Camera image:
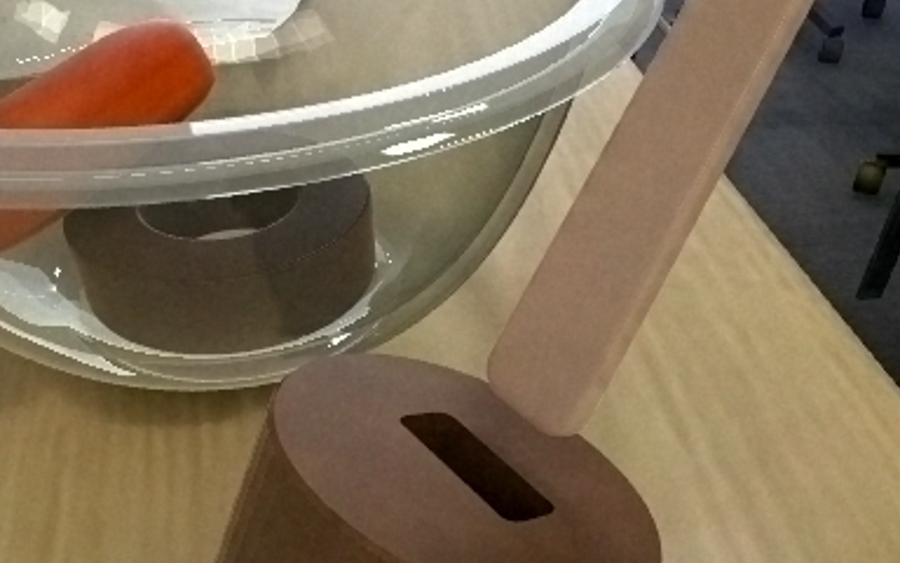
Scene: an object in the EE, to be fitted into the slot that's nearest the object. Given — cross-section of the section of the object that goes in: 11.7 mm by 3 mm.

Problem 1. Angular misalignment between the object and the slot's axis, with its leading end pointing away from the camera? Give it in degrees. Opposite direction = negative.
-3
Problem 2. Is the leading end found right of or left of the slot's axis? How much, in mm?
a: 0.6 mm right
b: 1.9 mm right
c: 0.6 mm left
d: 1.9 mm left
b
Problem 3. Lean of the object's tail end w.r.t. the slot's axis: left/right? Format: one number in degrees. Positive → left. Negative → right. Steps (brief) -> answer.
Leading end at (523, 413)
30 mm back along its center line: (693, 102)
If it were straight, that would be at (683, 97)
The difference has a component of 11.1 px right
At about 12.67 px/mm, that's 11.1 / 12.67 = 0.9 mm
Its tail end leans asin(0.9 / 30) = 2° that way, so its leading end points left
So: -2
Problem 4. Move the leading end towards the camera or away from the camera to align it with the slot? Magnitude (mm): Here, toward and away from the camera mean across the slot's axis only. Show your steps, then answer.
Leading end at (523, 413), slot at (476, 463)
Gap along the axis ≈ 4.8 mm
Pushed straight in, it lands at (502, 454)
Its miss has a component of 19.8 px away from the camera
Scale that way ≈ 4.79 px/mm
Offset = 19.8 / 4.79 = 4.1 mm
So: 4.1 mm towards
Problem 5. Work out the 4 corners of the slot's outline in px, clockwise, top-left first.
(393, 416), (447, 410), (560, 511), (510, 525)
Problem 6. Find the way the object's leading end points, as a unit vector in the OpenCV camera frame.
[-0.42, 0.81, 0.41]
